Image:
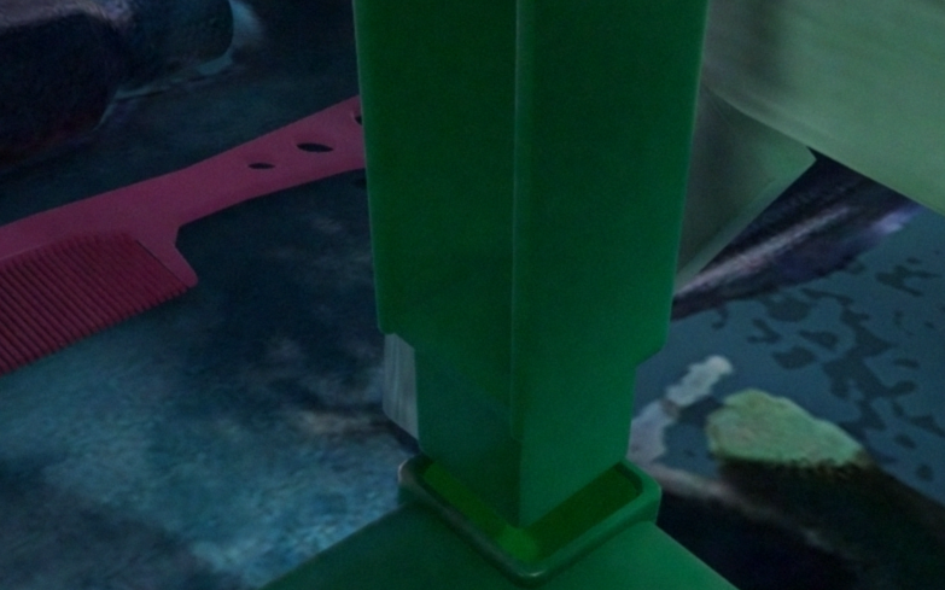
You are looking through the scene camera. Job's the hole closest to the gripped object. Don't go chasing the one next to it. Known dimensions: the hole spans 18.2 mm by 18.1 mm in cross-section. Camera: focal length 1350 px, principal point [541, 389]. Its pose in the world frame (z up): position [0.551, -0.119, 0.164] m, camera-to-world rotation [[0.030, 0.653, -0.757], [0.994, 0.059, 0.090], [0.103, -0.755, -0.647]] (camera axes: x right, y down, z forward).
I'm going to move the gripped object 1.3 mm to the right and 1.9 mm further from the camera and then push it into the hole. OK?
Not yet. That move goes the wrong way. Swing the gripped object's tail end 4 deg to the right and 5 deg further from the camera, pivoting on its bottom. Shift the gripped object 1.3 mm to the right and 1.9 mm nearer to the camera. Then guide it straight in.
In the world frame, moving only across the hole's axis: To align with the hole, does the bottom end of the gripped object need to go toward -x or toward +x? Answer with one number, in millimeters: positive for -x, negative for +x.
-2.0
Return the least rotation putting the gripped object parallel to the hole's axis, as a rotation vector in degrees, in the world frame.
[-4, -4, 0]
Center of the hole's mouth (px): [531, 477]
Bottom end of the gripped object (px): [523, 453]
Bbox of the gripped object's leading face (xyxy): [412, 377, 633, 540]
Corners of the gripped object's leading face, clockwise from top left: [412, 449], [526, 377], [633, 458], [518, 540]
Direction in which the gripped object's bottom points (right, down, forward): [-0.03, 0.71, 0.70]
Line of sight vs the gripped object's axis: 42 deg
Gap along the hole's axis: 1.5 mm
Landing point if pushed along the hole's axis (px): [521, 463]
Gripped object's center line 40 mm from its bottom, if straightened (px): [565, 126]
